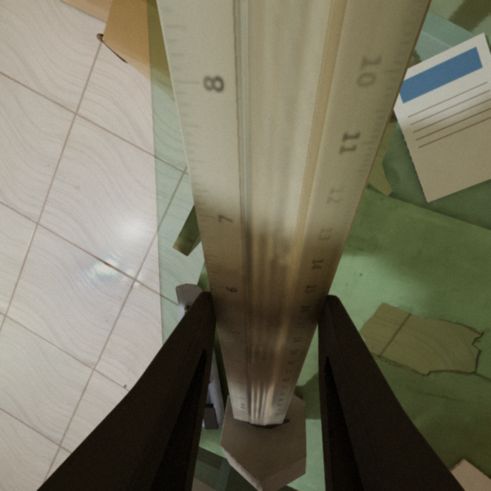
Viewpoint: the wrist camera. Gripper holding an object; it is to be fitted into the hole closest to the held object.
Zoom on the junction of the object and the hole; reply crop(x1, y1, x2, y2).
crop(190, 310, 370, 490)
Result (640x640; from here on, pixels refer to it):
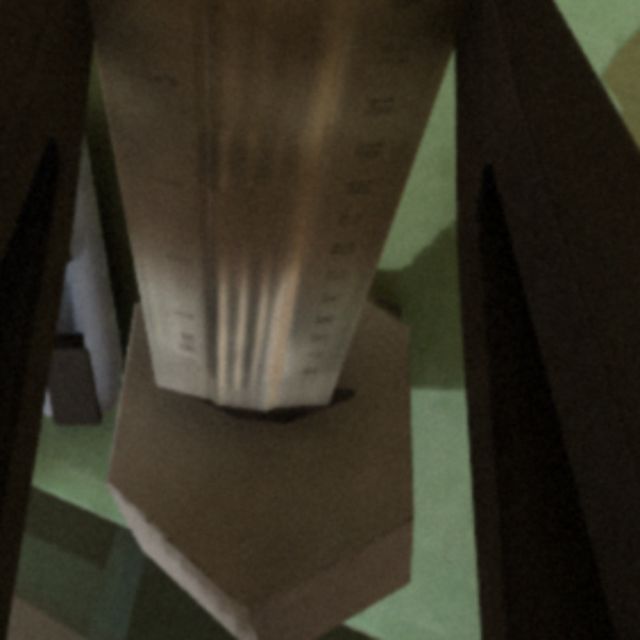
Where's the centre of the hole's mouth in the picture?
(262, 401)
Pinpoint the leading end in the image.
(241, 398)
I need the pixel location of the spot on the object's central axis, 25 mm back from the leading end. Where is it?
(244, 364)
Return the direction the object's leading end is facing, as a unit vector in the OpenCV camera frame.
[0.02, 0.67, 0.74]
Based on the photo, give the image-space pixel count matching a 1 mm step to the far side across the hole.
5.7
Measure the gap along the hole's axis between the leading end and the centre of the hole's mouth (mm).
16.0
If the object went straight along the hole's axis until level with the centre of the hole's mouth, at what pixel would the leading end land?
(249, 429)
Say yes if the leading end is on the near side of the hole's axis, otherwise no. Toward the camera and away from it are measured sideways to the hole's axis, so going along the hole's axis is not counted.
yes
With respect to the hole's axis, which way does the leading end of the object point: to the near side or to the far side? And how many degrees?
8 degrees to the far side
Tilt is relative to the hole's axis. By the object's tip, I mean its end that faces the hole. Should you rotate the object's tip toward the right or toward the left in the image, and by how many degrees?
Toward the right, 4°
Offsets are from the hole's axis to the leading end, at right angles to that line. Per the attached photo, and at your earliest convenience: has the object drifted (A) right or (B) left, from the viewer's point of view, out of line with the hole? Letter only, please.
B
